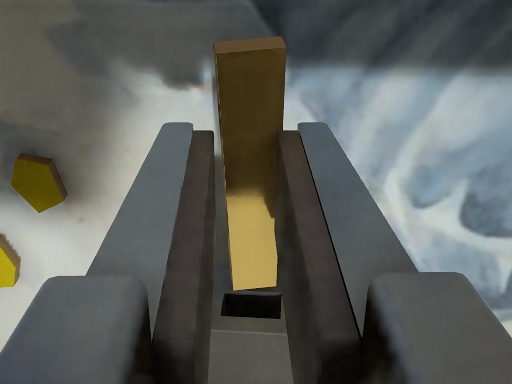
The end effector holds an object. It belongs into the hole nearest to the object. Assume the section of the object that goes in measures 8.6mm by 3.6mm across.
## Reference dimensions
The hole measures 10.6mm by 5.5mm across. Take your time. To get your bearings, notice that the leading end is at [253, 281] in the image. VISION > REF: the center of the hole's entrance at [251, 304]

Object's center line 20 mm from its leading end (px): [252, 196]
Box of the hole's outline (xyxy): [220, 289, 281, 319]
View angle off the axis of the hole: 33°
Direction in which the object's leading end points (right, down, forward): [0.01, 0.78, 0.62]
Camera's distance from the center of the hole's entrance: 10.7 cm
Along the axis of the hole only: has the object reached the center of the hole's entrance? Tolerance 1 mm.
Yes
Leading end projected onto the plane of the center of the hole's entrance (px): [253, 283]
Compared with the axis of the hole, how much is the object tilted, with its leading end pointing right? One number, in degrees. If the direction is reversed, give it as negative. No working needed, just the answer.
-1
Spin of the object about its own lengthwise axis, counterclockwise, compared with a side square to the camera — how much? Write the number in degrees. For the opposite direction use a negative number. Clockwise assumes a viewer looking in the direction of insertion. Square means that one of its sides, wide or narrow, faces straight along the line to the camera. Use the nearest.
9
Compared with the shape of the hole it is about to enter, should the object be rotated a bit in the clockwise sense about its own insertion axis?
Yes
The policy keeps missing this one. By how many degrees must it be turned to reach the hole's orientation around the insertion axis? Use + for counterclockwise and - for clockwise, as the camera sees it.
-14°
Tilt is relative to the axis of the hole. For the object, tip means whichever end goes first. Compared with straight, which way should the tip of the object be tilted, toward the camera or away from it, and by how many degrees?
Away from the camera, 8°
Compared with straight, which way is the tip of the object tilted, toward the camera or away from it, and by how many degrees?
Toward the camera, 8°
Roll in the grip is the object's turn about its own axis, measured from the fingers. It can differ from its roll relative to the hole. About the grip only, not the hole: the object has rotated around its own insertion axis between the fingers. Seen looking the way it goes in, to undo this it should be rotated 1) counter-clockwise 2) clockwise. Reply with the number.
2
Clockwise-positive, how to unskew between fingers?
+8°
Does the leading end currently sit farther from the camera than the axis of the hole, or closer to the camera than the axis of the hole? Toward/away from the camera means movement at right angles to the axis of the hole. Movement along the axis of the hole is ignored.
Farther
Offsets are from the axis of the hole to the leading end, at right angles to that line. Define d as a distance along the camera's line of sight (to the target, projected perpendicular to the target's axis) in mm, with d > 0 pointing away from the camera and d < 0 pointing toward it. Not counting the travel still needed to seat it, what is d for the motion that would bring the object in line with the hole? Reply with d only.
-4.4
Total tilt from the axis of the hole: 8°
